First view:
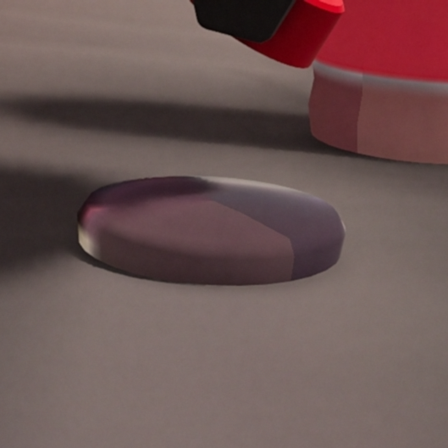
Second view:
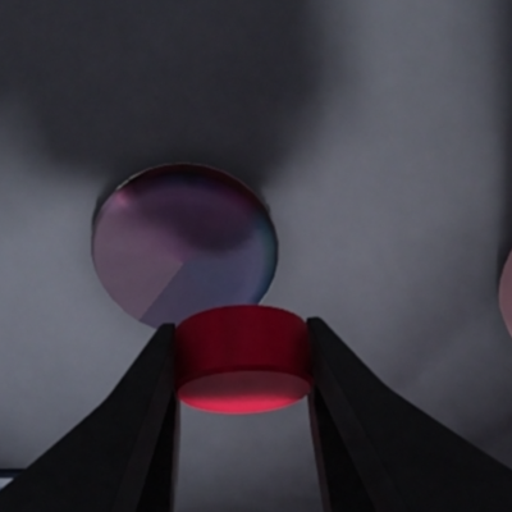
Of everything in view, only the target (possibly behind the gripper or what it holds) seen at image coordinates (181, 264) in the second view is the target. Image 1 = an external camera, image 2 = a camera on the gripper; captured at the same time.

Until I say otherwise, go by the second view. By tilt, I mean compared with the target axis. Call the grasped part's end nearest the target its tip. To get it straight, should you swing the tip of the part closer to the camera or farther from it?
farther

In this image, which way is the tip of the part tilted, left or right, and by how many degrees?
Left, 3 degrees

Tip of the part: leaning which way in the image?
Left

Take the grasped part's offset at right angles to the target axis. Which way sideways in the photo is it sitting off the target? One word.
right

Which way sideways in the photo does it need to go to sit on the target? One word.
left

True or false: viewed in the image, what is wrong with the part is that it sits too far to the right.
True
